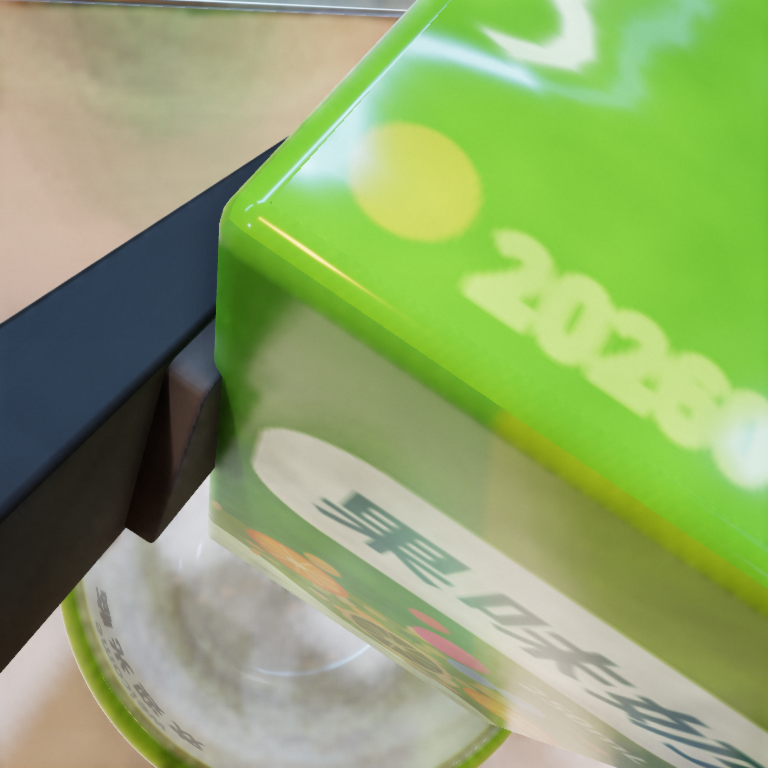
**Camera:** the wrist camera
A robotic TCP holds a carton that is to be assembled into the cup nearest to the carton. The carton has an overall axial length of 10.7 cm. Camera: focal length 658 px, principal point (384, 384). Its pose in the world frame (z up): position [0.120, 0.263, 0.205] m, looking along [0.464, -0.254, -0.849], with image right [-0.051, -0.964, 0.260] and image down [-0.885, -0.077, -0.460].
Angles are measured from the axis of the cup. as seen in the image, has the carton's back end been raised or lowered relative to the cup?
it's been lowered.
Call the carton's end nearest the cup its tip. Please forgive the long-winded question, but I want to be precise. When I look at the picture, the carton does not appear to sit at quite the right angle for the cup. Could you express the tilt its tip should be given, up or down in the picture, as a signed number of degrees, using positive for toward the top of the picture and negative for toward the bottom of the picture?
-8°
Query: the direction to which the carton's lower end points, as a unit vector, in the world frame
[0.14, -0.02, -0.99]
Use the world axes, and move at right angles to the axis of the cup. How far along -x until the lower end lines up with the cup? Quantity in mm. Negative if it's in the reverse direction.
-7
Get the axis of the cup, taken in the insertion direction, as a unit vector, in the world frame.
[0.00, 0.00, -1.00]
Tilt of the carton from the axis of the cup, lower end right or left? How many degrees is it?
1° right
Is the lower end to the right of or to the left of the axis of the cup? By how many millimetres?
11 mm right
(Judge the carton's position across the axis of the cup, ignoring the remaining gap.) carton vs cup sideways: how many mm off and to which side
11 mm, right
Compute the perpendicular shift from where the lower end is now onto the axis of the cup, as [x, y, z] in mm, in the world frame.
[6.5, 10.6, 0.0]
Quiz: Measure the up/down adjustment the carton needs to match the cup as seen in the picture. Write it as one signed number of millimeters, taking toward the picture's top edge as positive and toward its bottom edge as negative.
+6 mm
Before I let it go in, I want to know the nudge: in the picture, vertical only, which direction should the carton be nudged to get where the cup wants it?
Up
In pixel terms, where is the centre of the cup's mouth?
(340, 515)
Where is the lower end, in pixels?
(400, 536)
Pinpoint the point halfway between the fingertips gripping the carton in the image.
(589, 407)
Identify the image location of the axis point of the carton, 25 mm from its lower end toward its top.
(441, 518)
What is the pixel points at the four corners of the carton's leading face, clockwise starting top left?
(323, 369), (571, 537), (487, 724), (203, 534)
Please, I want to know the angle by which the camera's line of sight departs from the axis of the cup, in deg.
20
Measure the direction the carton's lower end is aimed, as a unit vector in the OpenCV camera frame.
[-0.25, 0.33, 0.91]
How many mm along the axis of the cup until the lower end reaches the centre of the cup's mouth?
9 mm
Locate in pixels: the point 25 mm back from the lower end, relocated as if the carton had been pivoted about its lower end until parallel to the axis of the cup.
(441, 497)
